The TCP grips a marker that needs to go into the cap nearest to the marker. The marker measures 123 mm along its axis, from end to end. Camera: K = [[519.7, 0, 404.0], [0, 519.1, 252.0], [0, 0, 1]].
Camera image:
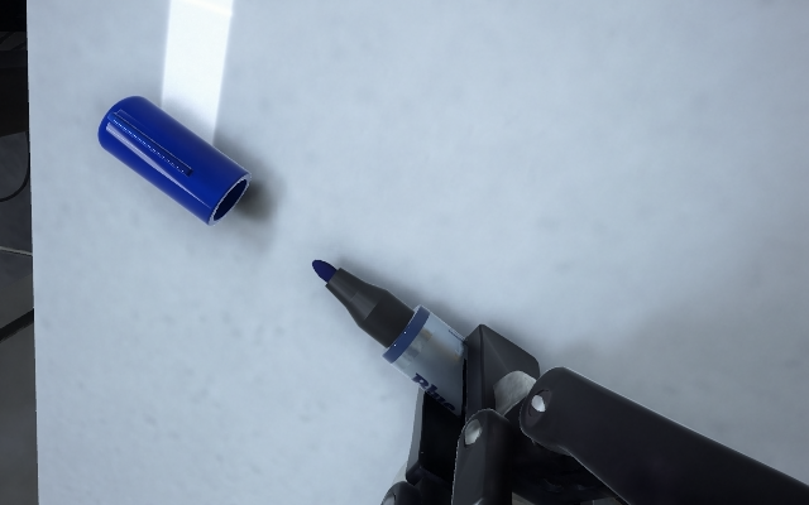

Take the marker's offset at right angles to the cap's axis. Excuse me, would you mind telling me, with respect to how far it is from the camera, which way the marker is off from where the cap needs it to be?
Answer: Too far from the camera
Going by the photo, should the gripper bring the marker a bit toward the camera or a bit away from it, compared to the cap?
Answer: A bit toward the camera, 3.5 mm.
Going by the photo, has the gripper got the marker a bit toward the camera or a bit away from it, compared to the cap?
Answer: A bit away from the camera, 3.5 mm.
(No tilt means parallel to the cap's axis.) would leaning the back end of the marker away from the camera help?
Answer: yes
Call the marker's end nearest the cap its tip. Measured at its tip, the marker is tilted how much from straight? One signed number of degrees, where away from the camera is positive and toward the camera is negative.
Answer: +4°
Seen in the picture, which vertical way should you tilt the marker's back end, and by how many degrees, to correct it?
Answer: Up, 2°
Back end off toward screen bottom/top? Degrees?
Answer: Toward screen bottom, 2°
